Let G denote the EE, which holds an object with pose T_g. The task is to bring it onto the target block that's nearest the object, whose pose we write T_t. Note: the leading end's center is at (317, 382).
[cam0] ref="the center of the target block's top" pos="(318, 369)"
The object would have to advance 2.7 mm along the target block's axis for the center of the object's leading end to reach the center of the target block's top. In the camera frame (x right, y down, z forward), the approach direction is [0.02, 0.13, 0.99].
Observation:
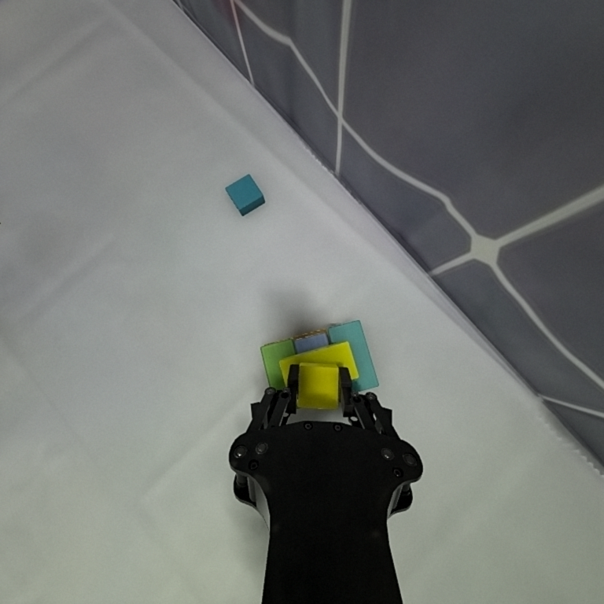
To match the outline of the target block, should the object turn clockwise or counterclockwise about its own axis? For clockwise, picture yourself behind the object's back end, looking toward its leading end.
Counterclockwise
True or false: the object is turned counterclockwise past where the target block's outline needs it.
False
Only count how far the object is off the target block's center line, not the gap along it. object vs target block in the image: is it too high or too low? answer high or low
low
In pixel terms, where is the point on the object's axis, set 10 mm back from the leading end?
(318, 386)
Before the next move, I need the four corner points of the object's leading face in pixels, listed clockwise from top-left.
(299, 362), (336, 364), (335, 403), (297, 401)
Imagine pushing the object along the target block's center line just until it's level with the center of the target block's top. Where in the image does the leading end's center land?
(317, 381)
